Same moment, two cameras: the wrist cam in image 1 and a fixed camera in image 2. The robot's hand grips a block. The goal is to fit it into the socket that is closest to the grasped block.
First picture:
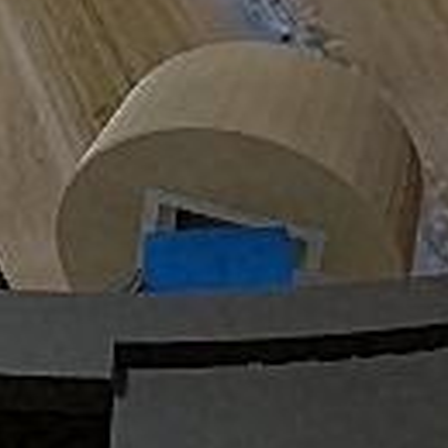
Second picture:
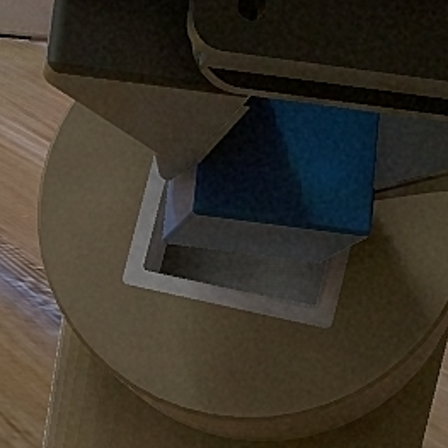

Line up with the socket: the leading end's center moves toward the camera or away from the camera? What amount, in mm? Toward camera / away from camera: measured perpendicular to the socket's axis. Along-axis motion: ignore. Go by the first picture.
away, 3.3 mm
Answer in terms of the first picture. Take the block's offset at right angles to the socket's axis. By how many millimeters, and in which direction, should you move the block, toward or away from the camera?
3.3 mm away from the camera
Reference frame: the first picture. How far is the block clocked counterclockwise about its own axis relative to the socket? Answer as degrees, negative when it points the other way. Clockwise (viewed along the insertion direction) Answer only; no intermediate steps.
8.3
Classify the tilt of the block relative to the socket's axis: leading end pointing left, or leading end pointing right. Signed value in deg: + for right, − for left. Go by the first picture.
-17.5
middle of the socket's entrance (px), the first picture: (223,276)
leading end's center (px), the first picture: (216,278)
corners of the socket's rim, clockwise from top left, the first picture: (158,202), (309,240), (283,343), (145,306)
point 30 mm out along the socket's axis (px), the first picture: (173,388)
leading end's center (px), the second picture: (249,174)
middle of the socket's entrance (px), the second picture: (249,203)
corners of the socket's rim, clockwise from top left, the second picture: (184,103), (358,135), (317,307), (142,269)
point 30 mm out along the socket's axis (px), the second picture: (233,149)
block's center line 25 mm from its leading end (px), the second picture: (291,136)
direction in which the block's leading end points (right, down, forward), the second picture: [-0.07, 0.11, 0.99]
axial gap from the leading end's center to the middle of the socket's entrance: 4.6 mm
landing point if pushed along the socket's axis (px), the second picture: (251,182)
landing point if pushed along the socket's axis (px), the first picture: (222,262)
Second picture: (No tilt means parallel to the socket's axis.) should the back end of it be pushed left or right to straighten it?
left
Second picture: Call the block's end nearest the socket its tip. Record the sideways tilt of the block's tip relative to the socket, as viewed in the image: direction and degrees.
Left, 16.0°
